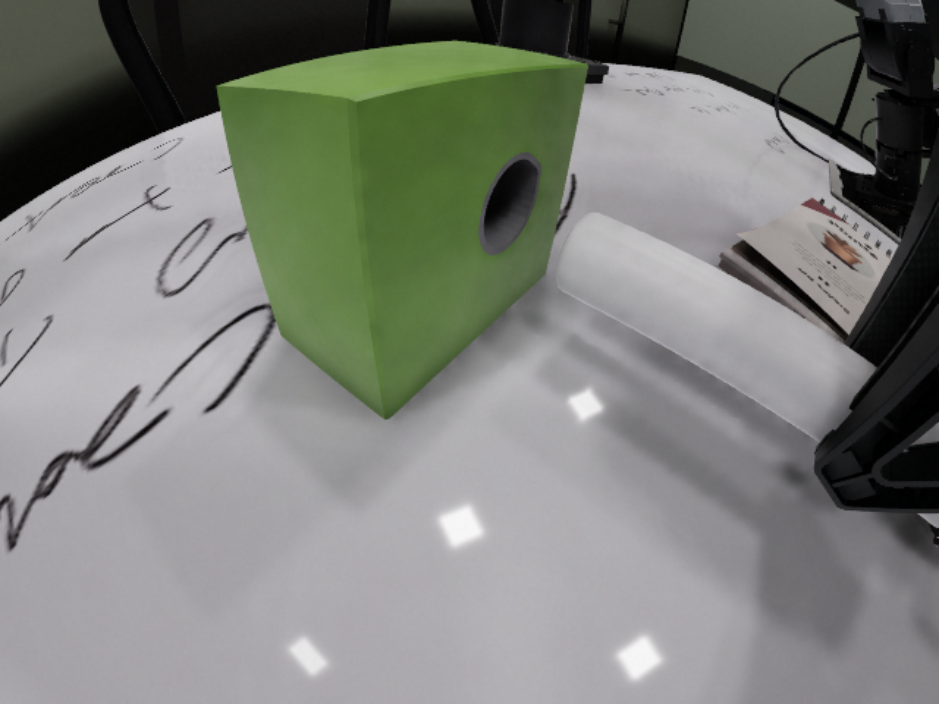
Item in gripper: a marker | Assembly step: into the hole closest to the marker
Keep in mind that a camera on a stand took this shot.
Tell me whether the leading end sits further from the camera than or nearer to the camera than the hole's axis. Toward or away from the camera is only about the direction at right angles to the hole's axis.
further
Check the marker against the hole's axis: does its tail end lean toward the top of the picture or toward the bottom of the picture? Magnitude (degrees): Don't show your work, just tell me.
0°
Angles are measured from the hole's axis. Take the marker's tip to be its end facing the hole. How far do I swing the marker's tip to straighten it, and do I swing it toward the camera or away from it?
5°, toward the camera
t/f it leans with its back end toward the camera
true
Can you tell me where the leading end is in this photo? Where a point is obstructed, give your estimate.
(574, 249)
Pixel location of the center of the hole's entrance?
(512, 203)
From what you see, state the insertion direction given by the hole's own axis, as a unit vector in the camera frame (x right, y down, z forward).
[-0.80, -0.48, 0.36]
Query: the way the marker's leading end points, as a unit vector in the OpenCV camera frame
[-0.76, -0.48, 0.43]
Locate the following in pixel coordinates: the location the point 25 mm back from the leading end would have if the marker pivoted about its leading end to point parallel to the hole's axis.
(691, 308)
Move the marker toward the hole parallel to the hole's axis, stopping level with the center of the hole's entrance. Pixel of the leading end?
(525, 227)
